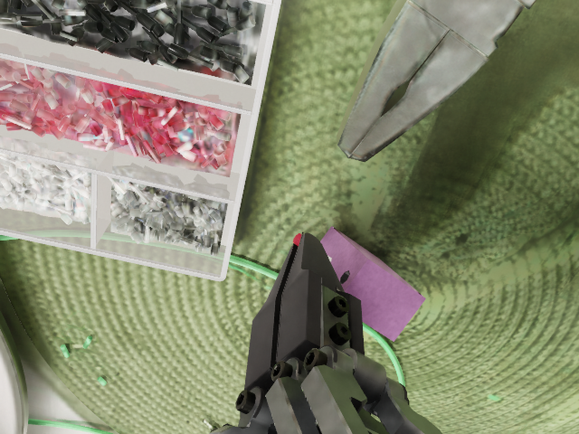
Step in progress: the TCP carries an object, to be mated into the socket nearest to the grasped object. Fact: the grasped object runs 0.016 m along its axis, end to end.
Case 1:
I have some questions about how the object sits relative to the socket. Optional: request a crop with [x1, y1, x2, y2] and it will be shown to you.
[280, 210, 380, 310]
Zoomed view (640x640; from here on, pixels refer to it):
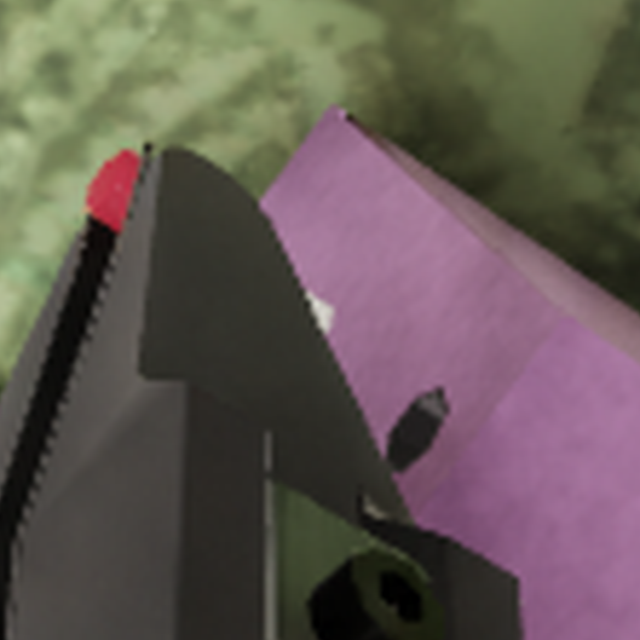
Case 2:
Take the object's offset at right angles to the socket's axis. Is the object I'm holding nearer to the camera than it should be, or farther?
It's farther than it should be.
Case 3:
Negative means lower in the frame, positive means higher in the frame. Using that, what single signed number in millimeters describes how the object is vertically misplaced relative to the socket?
+1.8 mm
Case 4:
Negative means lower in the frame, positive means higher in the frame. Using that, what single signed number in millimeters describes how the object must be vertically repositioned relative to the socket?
-1.8 mm
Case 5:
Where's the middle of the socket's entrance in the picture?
(415, 430)
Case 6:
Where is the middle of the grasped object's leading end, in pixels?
(320, 329)
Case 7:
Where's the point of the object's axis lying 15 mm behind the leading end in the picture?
(110, 185)
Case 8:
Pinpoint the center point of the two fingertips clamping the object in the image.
(149, 166)
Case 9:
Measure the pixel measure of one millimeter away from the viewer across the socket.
7.9
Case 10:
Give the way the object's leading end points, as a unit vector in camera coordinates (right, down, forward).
[0.78, 0.55, 0.29]
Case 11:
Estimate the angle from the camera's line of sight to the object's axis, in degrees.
66.9 deg
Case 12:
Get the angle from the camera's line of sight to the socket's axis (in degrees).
64.6 deg
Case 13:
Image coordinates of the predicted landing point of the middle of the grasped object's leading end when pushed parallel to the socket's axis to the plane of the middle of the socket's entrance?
(406, 386)
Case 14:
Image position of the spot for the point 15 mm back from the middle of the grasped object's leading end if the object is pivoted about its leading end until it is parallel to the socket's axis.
(109, 188)
